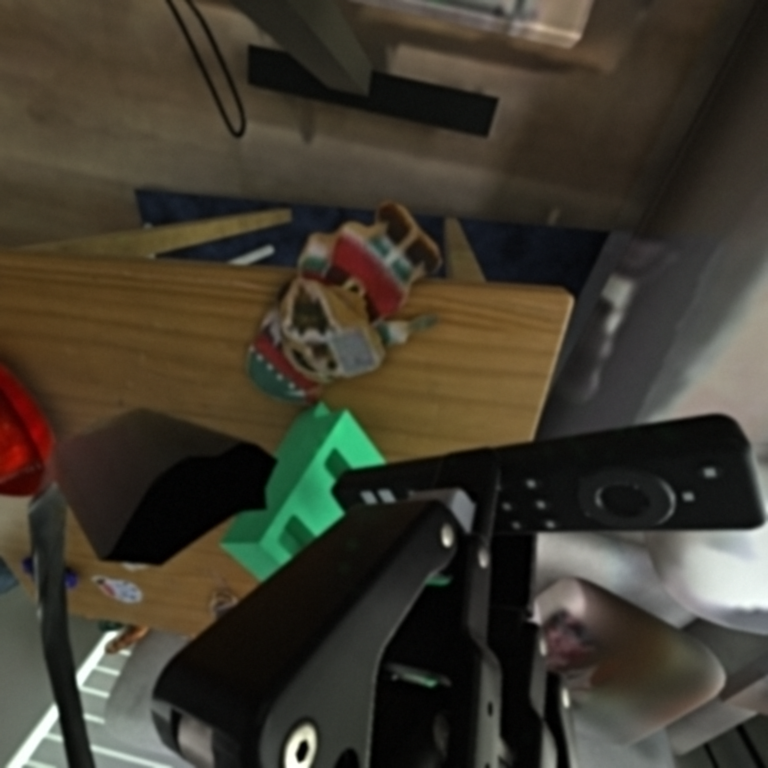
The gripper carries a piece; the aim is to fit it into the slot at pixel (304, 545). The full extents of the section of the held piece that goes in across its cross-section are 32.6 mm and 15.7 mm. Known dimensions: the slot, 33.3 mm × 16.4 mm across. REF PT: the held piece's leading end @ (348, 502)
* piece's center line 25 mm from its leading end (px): (387, 499)
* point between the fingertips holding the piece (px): (490, 485)
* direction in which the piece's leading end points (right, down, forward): [-0.78, 0.25, 0.57]
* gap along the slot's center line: 26.6 mm
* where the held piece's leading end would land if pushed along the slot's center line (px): (313, 505)

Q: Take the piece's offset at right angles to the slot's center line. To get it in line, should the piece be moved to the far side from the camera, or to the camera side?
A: To the camera side, 5.8 mm.

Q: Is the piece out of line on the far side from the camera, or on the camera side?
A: On the far side from the camera, 5.8 mm.

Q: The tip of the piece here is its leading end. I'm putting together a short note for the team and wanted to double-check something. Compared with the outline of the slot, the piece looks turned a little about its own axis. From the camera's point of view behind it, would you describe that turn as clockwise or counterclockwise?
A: Clockwise

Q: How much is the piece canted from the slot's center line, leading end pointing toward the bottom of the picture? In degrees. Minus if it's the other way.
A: -1

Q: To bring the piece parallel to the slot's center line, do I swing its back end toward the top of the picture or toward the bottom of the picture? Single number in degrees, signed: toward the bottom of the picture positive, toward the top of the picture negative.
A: -1

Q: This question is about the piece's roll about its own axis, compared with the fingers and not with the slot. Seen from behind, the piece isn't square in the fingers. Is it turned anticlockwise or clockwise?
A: clockwise
